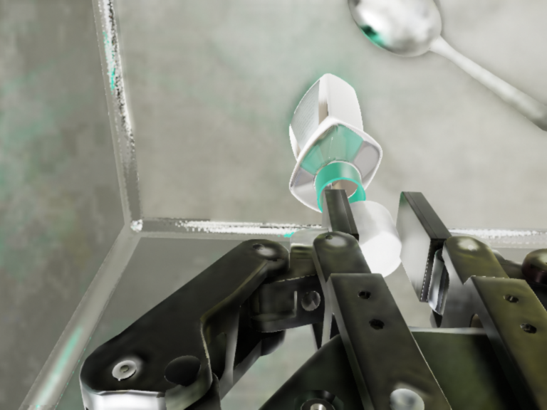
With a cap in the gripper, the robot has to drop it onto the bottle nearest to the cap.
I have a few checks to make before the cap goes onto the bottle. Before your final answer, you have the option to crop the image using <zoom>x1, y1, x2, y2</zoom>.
<zoom>290, 150, 420, 280</zoom>
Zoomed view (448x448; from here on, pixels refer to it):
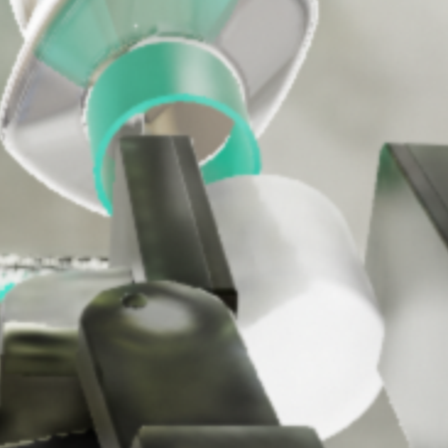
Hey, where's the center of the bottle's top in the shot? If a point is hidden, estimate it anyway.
(177, 170)
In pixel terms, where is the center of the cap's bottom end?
(245, 263)
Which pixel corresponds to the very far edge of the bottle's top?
(195, 240)
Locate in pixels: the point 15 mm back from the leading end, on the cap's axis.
(271, 350)
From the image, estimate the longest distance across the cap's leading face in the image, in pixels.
216 px
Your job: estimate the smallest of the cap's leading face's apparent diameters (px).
169 px
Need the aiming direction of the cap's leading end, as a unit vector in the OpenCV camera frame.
[-0.03, -0.55, 0.83]
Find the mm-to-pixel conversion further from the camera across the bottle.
7.3
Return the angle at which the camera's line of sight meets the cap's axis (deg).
37.8°
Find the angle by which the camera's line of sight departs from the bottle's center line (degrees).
28.6°
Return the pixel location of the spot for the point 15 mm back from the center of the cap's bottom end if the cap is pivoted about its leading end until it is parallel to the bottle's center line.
(266, 340)
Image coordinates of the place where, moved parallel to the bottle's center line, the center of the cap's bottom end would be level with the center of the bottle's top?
(219, 172)
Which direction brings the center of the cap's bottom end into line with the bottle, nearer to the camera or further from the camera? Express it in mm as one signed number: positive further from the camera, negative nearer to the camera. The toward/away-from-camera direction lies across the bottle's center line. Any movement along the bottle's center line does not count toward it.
-1.7
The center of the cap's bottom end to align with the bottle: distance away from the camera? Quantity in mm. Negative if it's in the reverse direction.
-1.7
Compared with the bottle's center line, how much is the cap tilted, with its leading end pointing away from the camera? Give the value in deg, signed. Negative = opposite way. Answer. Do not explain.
-5.4
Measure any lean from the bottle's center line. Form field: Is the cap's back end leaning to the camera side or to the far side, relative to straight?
The back end leans 5.4° to the far side.
